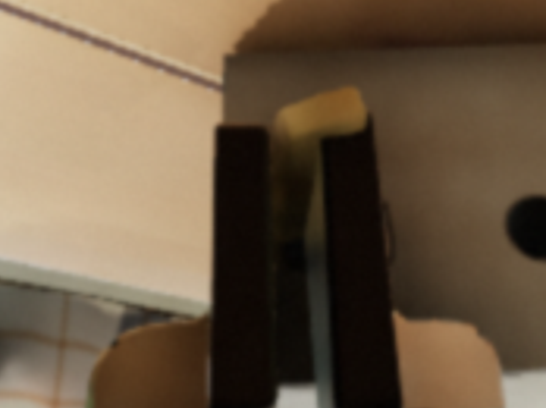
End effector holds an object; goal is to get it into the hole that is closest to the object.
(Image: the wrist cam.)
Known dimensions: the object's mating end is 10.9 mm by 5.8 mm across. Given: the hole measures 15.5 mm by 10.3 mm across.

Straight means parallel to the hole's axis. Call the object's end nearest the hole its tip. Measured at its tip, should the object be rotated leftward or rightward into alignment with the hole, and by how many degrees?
Rightward, 6.7°

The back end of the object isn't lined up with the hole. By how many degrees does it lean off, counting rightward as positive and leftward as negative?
+6.7°

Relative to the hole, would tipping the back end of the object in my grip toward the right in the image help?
No

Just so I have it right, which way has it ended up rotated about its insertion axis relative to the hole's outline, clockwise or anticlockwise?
Anticlockwise

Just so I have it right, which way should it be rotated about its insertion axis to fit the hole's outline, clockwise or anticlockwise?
Clockwise

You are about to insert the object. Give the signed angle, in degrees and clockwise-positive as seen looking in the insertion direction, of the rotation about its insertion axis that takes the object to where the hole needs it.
+17.7°

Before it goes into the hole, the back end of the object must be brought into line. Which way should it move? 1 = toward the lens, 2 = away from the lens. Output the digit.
1

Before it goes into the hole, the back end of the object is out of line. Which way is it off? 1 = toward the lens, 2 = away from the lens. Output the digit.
2

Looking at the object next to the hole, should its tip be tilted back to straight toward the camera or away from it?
Its tip should be tilted back away from the camera.

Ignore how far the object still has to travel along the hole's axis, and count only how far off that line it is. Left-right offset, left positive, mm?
4.9 mm

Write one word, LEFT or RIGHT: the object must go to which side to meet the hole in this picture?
RIGHT

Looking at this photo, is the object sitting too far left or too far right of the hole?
It's sitting too far left.

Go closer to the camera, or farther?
Closer.

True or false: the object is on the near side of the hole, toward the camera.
False

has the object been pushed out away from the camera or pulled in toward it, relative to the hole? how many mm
pushed out away from the camera, 0.9 mm

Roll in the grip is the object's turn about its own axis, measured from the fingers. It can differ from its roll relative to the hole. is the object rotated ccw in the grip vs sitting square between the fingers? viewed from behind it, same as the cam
yes

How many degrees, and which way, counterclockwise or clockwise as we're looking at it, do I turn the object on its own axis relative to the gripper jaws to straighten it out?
16.2 degrees clockwise

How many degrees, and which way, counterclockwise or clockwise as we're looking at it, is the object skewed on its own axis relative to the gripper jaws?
16.2 degrees counterclockwise
